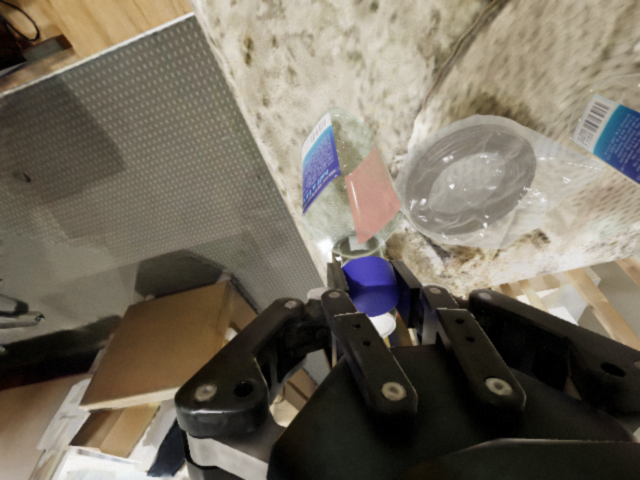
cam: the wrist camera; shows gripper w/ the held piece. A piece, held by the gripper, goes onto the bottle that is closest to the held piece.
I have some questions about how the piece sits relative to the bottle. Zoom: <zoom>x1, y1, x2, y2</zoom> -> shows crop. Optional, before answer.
<zoom>320, 210, 420, 310</zoom>
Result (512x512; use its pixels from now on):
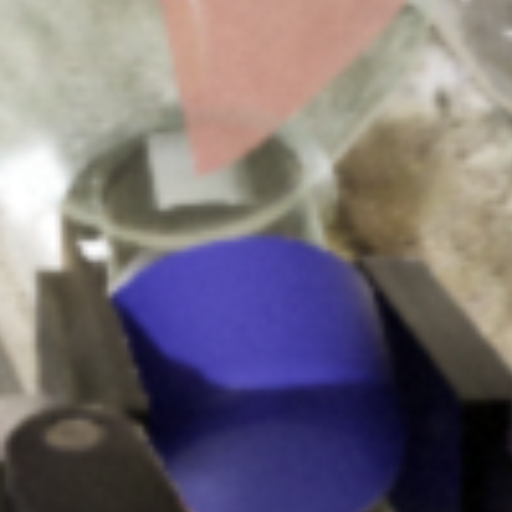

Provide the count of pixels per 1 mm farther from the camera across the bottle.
5.7

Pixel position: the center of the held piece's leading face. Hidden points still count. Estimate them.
(232, 331)

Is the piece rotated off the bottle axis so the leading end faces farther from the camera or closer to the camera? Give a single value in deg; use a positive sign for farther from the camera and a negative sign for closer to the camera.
-1.0

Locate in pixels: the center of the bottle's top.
(223, 297)

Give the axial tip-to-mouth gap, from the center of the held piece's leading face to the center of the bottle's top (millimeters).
6.8 mm

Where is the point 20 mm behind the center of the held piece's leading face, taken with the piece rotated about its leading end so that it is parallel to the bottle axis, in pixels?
(264, 484)

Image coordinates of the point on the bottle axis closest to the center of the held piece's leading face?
(233, 343)

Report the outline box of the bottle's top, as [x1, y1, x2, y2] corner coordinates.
[112, 218, 335, 368]

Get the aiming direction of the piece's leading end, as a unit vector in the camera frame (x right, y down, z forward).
[-0.06, -0.69, 0.72]

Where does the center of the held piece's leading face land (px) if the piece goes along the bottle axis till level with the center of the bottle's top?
(223, 285)

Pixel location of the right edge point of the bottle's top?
(335, 275)
